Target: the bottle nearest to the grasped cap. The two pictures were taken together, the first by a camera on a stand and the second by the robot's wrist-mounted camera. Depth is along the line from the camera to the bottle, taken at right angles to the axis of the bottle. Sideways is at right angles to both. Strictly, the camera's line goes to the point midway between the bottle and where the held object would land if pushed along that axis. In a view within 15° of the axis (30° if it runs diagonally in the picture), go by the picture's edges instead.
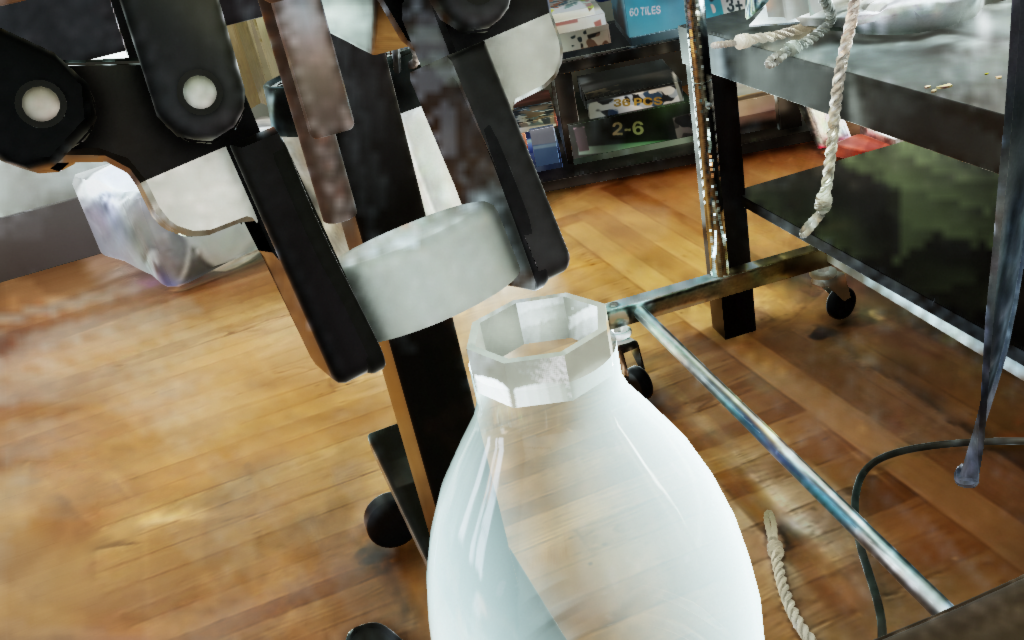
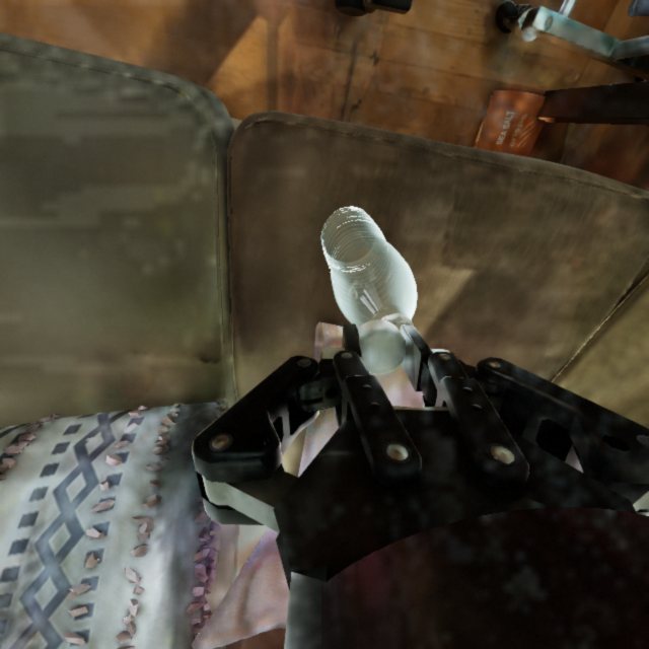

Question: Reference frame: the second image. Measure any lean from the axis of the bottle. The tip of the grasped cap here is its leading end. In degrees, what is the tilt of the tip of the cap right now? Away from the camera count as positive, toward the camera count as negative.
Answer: +15°
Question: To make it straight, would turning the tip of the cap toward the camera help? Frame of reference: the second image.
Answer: Yes
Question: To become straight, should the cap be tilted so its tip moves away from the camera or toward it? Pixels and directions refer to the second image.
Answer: It should be tilted so its tip moves toward the camera.
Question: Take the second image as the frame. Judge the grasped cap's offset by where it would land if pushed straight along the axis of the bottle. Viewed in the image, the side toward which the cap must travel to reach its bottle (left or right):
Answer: Right
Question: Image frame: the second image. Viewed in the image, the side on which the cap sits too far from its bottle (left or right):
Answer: Left
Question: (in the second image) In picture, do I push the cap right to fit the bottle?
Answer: Yes
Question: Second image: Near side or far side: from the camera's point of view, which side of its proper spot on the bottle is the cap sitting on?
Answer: Near side
